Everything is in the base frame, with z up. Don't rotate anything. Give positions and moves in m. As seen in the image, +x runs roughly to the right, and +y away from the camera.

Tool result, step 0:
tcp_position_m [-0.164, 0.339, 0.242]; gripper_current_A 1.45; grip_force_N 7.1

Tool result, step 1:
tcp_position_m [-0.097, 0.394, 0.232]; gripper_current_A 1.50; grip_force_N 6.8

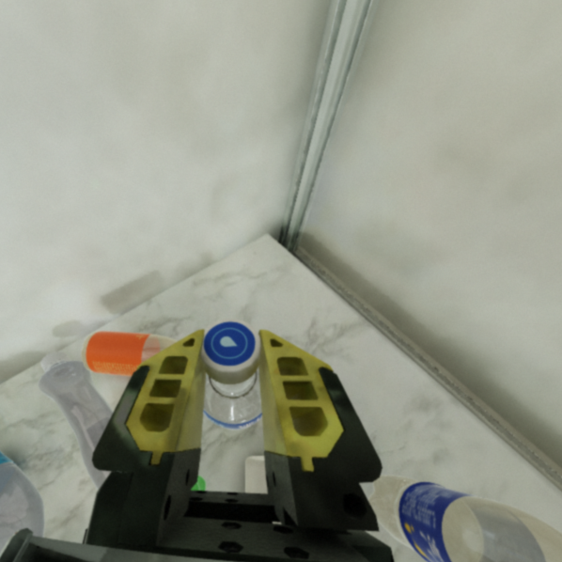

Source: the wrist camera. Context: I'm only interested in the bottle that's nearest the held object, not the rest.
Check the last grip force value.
6.8 N
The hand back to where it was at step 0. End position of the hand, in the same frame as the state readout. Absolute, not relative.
[-0.164, 0.339, 0.242]
